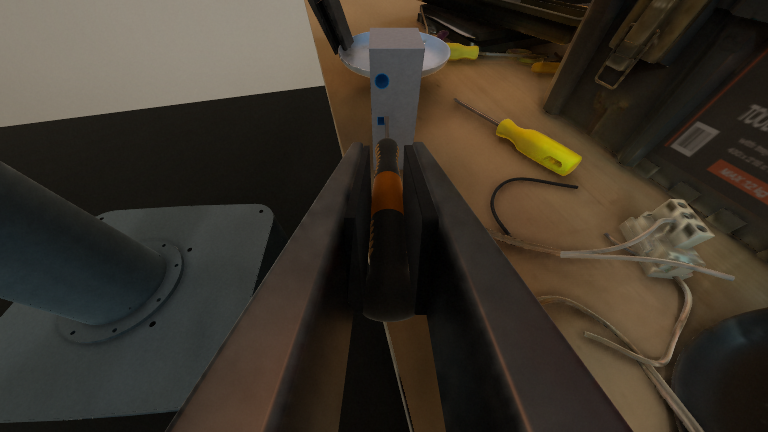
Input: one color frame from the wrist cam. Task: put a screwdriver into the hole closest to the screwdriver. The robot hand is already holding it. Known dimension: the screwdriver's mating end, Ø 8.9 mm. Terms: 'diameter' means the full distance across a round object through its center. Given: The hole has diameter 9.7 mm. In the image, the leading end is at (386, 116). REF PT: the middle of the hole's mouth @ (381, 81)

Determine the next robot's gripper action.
Tilt the screwdriver's rear end 7° further from the camera, pivoting on its leading end. Move the screwdriver 0.21 cm to the left and 0.82 cm nearer to the camera. Then slide it straight in.
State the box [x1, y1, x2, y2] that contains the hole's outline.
[375, 74, 388, 88]
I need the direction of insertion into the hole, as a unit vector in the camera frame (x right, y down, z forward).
[-0.02, -0.79, 0.61]
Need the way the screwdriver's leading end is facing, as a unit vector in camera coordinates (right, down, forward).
[0.00, -0.71, 0.70]
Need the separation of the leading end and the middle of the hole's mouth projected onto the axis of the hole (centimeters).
3.41 cm
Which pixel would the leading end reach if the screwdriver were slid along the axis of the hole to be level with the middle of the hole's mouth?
(385, 92)
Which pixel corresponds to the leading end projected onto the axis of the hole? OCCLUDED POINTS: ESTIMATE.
(382, 105)
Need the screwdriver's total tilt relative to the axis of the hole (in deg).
7°
